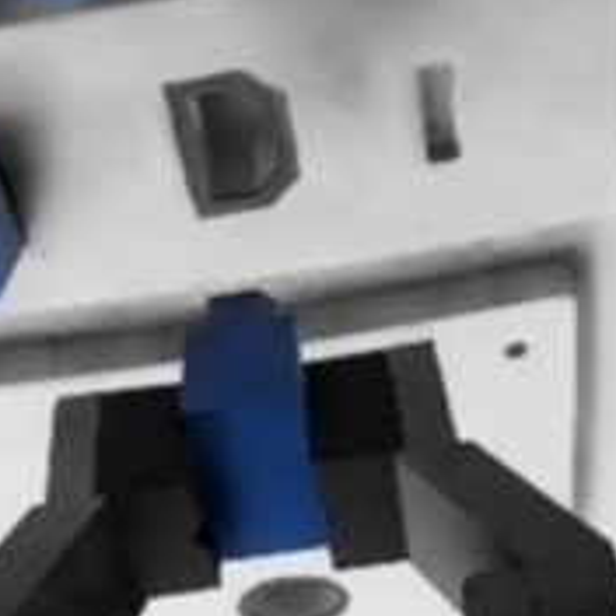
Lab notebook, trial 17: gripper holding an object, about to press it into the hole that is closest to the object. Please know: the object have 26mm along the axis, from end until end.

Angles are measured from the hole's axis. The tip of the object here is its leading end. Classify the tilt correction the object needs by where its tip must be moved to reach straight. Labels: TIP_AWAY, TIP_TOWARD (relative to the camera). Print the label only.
TIP_TOWARD
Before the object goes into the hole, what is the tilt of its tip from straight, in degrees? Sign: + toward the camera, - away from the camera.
-15°
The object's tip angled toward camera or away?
away
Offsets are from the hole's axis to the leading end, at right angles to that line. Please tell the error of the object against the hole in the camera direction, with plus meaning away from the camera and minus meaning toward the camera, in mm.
+9.4 mm
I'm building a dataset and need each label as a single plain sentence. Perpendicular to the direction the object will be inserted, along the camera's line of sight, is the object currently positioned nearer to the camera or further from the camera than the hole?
It is positioned further from the camera.
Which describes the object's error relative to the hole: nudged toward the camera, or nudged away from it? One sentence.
It's nudged away from the camera.
